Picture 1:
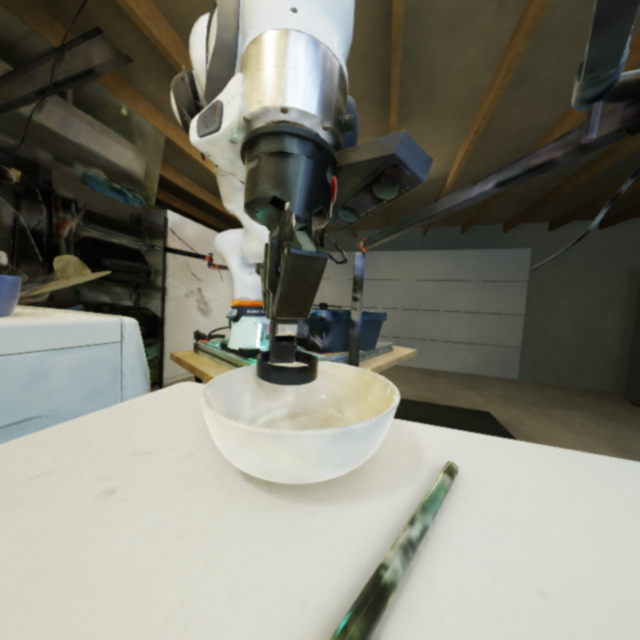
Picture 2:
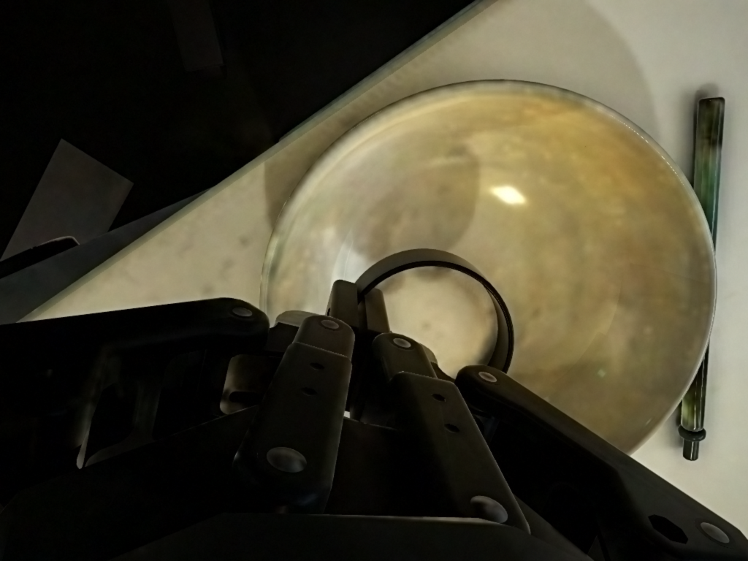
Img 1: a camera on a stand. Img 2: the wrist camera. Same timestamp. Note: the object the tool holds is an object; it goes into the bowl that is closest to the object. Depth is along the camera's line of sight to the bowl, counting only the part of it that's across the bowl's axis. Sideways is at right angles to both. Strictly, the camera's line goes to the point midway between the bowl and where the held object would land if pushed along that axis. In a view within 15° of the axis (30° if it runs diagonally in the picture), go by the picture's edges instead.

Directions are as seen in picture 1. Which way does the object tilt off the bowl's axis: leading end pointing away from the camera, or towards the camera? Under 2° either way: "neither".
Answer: Away

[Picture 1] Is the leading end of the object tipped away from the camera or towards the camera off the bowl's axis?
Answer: Away

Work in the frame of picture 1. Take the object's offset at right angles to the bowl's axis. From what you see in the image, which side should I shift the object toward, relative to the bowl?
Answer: The right

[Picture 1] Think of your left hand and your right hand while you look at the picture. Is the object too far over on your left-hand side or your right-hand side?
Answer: It's too far over on the left-hand side.

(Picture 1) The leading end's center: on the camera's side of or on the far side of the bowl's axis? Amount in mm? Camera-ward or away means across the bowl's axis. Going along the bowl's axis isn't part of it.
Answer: Far side, 15 mm

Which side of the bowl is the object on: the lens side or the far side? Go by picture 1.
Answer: the far side

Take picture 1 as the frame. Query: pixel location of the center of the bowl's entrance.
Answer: x=302, y=382

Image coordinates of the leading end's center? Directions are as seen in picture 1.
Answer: x=287, y=373

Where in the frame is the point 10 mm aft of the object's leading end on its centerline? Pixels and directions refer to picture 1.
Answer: x=288, y=362

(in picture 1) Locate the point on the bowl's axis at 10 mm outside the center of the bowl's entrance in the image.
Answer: x=302, y=370

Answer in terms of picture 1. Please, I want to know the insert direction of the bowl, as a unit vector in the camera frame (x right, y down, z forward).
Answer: [-0.05, 1.00, 0.06]

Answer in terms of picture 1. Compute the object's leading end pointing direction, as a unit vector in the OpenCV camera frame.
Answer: [-0.10, 0.99, 0.10]

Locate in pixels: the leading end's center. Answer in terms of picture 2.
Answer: x=420, y=328

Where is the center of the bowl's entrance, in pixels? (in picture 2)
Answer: x=482, y=320

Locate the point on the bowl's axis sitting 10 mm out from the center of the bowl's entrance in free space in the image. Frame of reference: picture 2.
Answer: x=489, y=333

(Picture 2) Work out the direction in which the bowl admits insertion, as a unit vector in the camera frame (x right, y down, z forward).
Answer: [-0.02, -0.30, 0.95]

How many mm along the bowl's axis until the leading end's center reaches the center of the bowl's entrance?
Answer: 2 mm

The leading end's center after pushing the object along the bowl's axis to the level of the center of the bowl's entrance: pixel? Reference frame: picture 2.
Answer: x=419, y=325

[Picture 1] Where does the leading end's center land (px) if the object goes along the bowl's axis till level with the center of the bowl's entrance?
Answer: x=287, y=376
